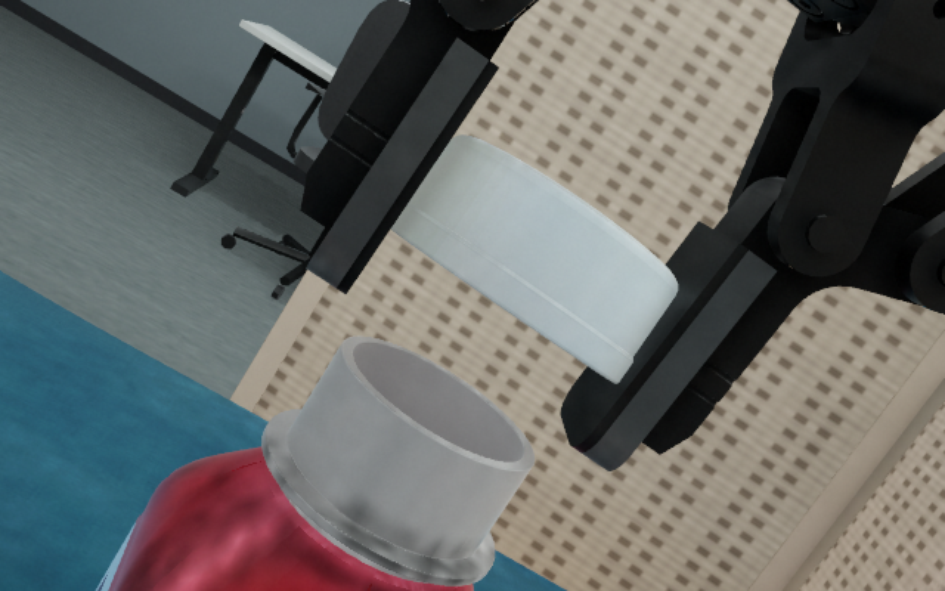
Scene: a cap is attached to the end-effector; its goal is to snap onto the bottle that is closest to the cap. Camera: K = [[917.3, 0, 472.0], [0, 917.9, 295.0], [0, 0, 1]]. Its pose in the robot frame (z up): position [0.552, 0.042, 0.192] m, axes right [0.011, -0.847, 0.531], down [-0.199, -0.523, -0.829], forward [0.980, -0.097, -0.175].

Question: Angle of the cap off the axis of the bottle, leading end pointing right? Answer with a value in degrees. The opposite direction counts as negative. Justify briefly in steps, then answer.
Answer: Leading end at (501,305)
10 mm back along its center line: (540,249)
If it were straight, that would be at (539,248)
The difference has a component of 1.9 px right
At about 6.9 px/mm, that's 1.9 / 6.9 = 0.3 mm
Its top leans asin(0.3 / 10) = 2° that way, so its leading end points left
Answer: -2
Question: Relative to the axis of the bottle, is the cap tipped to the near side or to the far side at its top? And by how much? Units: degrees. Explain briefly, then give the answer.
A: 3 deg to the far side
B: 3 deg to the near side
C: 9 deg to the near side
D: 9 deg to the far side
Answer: If it were straight, the cap would be seen about 80° from end-on
It's seen about 89° from end-on
Its top leans 89 - 80 = 9° to the far side, so its leading end points to the near side
Answer: D
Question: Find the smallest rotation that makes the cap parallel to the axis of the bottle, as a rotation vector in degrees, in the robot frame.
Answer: [-3, -9, 0]
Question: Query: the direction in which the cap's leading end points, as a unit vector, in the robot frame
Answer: [-0.15, 0.05, -0.99]
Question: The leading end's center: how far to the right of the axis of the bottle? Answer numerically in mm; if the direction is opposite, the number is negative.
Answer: 0.1
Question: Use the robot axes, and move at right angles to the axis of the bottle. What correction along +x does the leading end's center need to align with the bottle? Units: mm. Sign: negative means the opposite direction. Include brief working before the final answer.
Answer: Move right ≈ -0.1 mm, along [-0.13, -0.99, 0.00]
Move to the far side ≈ 0.4 mm, along [0.99, -0.13, 0.00]
x: -0.1 × -0.13 + 0.4 × 0.99 = 0.4 mm
Answer: 0.4
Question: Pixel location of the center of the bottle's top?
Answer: (440,398)
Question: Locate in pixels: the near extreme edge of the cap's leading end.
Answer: (501,307)
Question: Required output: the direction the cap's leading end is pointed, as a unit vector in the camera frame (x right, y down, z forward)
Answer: [-0.57, 0.82, 0.02]
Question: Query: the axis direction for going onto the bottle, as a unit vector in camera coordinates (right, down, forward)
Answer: [-0.53, 0.83, 0.17]
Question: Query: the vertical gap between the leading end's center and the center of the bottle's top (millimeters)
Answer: 17.0
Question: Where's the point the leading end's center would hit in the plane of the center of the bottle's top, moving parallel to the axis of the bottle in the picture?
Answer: (440,399)
